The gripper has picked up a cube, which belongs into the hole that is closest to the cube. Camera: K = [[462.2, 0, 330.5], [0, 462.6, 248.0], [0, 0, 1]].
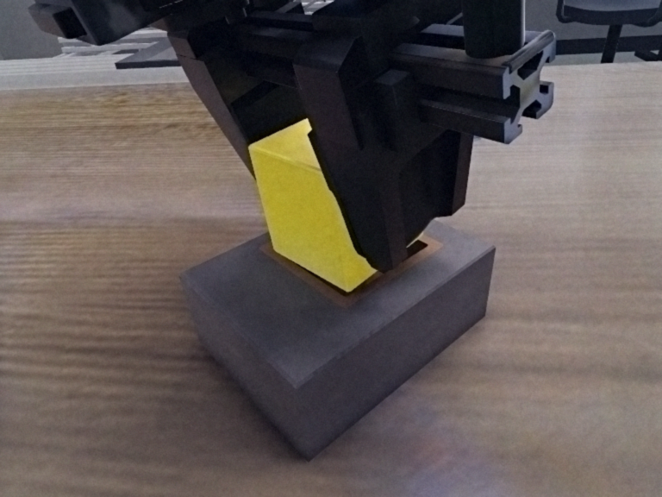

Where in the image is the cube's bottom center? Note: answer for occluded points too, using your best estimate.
[347, 243]

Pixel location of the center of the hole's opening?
[349, 246]

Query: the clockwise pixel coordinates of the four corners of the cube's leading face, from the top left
[273, 251], [346, 204], [424, 236], [349, 294]

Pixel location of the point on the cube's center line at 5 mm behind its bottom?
[345, 228]

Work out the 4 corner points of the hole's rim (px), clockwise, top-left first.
[271, 247], [352, 207], [429, 245], [345, 297]

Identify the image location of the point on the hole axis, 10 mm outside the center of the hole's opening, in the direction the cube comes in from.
[347, 214]

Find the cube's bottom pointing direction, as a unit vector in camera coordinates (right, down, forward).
[0.13, 0.80, 0.58]

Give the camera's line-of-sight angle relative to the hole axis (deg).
56

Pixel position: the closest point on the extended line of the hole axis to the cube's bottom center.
[349, 242]

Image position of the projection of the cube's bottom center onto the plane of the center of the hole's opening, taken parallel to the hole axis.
[347, 247]

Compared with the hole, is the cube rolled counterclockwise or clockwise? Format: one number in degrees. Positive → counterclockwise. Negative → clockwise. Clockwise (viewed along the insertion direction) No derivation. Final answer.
3

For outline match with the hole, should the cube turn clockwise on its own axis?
yes

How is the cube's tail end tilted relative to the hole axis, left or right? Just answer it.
left

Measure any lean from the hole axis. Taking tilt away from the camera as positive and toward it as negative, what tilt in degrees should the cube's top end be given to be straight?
+2°

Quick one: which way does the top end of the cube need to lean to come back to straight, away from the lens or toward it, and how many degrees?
Away from the lens, 2°

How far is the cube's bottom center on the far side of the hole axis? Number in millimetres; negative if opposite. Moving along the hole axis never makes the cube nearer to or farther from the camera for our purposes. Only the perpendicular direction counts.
-0.6
